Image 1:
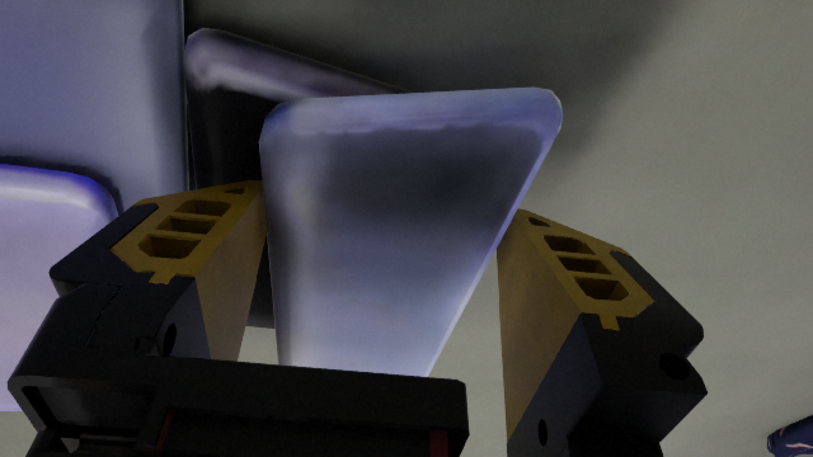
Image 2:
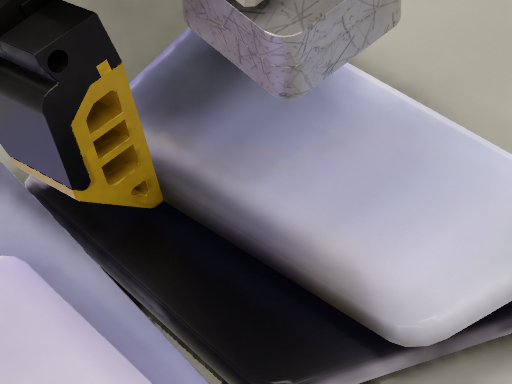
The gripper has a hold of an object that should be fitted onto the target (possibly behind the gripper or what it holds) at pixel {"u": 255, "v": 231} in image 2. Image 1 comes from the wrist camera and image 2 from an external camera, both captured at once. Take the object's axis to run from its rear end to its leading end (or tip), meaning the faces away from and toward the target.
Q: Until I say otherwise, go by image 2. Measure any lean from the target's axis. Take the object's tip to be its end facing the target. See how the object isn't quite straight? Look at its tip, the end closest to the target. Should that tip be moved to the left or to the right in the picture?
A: Left
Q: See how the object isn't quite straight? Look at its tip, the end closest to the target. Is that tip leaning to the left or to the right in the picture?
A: Right
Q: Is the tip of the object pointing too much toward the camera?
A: No
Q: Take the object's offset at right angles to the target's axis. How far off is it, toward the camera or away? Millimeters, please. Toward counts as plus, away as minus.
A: -5.9 mm
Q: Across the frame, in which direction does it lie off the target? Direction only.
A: right
